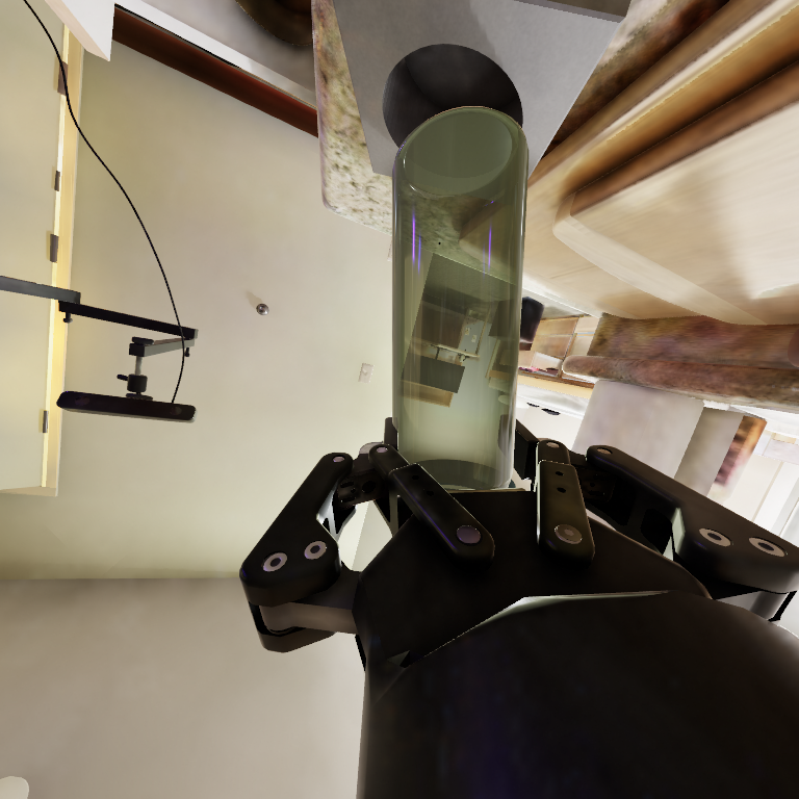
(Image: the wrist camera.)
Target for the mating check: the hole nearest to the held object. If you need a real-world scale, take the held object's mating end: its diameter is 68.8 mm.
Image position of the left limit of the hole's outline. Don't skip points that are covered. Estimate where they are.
[382, 107]
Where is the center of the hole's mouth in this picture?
[449, 127]
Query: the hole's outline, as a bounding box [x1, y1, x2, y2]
[382, 43, 522, 177]
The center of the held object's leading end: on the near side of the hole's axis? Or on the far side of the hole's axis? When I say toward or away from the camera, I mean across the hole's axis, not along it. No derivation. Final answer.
far side
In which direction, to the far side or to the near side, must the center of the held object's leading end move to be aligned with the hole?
near side
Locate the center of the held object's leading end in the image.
[457, 161]
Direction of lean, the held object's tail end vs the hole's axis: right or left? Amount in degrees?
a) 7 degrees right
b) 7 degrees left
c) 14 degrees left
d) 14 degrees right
d
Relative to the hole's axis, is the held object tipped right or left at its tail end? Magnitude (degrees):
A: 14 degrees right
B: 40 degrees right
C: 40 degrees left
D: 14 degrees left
A
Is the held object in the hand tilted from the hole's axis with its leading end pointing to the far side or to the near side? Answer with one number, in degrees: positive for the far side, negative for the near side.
3
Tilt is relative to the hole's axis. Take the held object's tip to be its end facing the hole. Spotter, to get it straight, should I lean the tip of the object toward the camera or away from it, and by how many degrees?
Toward the camera, 3°
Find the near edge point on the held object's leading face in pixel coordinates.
[473, 101]
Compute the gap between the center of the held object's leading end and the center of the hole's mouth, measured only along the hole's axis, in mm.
10.7 mm
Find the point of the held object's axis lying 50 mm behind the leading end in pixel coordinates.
[454, 260]
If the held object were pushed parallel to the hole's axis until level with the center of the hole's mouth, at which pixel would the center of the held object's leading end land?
[463, 138]
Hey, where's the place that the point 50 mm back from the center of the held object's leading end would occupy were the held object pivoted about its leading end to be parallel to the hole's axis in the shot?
[431, 259]
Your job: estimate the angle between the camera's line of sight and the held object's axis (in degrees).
55 degrees
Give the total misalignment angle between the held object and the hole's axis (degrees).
15 degrees
